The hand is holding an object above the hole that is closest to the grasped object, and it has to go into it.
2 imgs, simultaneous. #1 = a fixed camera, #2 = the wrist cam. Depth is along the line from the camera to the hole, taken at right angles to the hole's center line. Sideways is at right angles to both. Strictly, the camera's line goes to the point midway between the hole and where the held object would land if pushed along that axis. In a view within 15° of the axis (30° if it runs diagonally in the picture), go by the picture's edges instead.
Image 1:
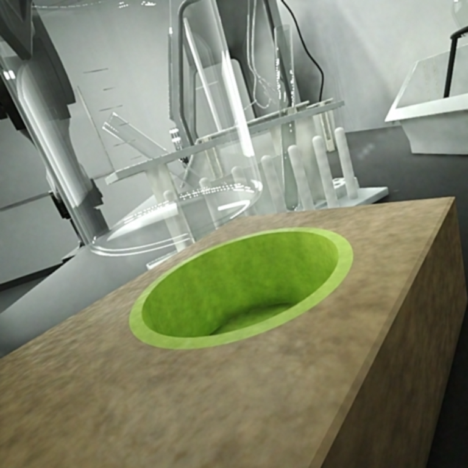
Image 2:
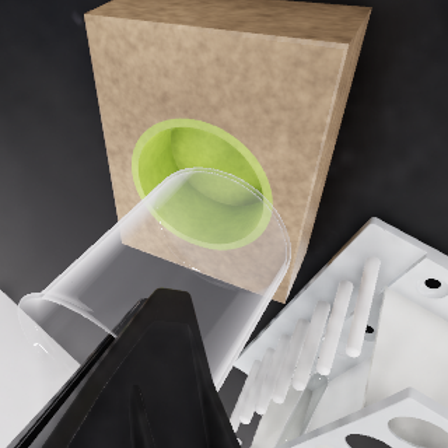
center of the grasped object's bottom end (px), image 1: x=179, y=216
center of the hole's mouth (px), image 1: x=236, y=271
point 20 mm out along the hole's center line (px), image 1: x=219, y=221
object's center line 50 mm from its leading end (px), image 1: x=130, y=85
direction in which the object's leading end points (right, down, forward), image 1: [0.28, 0.90, 0.34]
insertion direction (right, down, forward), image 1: [0.31, 0.91, 0.27]
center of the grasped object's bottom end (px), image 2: x=219, y=231
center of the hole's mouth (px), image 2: x=196, y=190
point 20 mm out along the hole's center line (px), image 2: x=179, y=212
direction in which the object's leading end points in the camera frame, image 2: [0.55, -0.58, 0.60]
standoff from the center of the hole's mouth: 23.5 mm
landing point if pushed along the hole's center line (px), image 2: x=237, y=203
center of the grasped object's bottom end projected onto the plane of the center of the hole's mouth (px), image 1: x=199, y=267
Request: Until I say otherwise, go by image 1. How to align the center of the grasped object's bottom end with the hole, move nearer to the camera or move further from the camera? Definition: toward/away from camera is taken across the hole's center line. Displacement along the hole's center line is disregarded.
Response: nearer
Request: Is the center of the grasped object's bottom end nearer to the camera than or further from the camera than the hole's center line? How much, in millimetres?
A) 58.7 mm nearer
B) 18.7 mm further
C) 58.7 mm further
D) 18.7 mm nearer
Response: B
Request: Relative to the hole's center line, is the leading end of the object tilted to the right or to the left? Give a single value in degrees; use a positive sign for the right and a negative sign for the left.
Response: -1
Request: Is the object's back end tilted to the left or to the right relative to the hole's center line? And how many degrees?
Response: right, 1 degree
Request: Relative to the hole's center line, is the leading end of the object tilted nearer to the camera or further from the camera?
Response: further
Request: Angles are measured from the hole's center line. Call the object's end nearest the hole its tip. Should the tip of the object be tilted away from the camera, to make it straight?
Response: No
